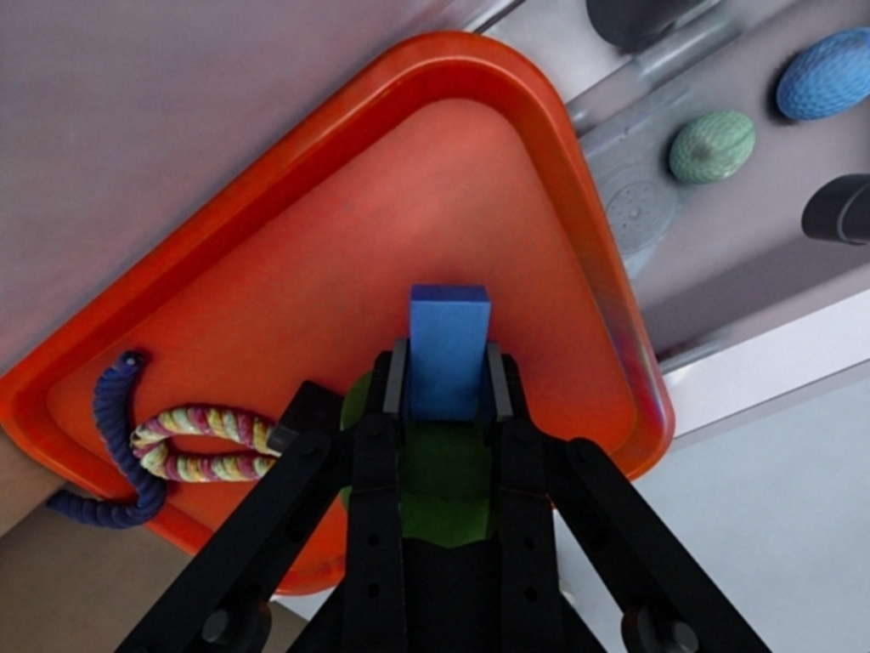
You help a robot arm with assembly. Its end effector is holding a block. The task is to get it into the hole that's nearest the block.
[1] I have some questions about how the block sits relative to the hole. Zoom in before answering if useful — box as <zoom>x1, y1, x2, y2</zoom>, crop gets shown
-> <zoom>320, 230, 560, 470</zoom>
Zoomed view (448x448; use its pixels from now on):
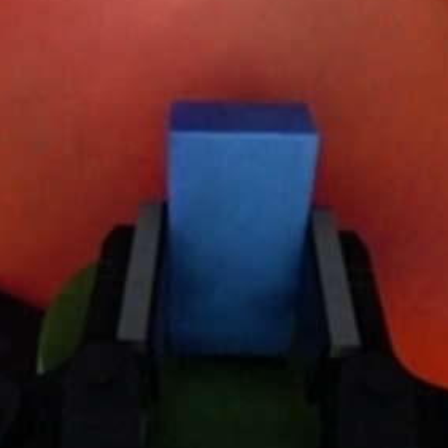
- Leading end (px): (228, 334)
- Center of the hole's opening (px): (225, 337)
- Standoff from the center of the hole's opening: 3.3 mm
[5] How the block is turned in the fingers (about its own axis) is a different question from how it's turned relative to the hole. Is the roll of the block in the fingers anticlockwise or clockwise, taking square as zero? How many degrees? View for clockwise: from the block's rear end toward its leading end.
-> 0.1 degrees anticlockwise
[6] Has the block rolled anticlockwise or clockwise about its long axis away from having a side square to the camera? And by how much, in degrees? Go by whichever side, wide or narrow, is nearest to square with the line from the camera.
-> 3.0 degrees anticlockwise
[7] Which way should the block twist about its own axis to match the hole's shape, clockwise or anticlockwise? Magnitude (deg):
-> 0.9 degrees clockwise
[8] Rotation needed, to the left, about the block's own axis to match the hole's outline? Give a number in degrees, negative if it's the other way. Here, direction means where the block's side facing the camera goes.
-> 0.9
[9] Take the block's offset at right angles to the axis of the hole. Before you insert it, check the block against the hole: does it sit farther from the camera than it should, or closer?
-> Closer
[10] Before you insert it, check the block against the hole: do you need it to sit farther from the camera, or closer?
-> Farther
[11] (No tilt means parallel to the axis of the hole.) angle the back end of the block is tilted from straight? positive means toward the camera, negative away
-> +6.0°
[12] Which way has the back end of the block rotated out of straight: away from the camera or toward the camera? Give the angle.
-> Toward the camera, 6.0°
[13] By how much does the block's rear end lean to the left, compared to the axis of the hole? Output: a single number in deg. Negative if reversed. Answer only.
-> 7.6
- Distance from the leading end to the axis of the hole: 2.6 mm
